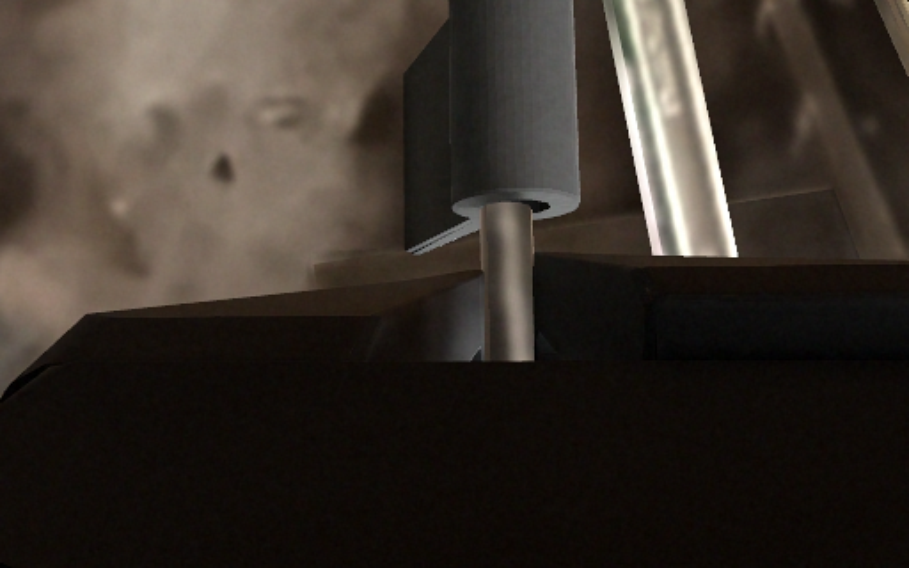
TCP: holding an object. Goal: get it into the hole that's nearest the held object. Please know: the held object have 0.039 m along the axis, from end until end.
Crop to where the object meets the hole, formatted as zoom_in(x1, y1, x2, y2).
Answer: zoom_in(360, 120, 640, 400)
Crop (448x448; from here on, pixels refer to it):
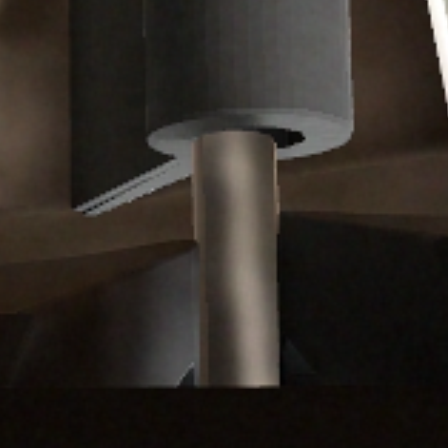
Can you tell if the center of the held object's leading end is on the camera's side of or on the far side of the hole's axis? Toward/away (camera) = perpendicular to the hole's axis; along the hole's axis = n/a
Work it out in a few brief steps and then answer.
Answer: Leading end at (233, 143), hole at (248, 139)
Gap along the axis ≈ 2.3 mm
Pushed straight in, it lands at (233, 119)
Its miss has a component of 20.8 px towards the camera
Scale that way ≈ 2.41 px/mm
Offset = 20.8 / 2.41 = 8.6 mm
Final answer: Camera's side
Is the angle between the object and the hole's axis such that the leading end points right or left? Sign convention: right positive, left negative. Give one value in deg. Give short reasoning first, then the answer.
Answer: Leading end at (233, 143)
20 mm back along its center line: (240, 352)
If it were straight, that would be at (238, 354)
The difference has a component of 1.9 px right
At about 10.9 px/mm, that's 1.9 / 10.9 = 0.2 mm
Its tail end leans asin(0.2 / 20) = 1° that way, so its leading end points left
Final answer: -1
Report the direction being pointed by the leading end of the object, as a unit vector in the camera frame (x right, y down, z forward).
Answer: [-0.02, -0.98, 0.22]
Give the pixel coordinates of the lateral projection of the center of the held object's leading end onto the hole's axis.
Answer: (249, 162)
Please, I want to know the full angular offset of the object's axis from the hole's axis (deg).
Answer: 5
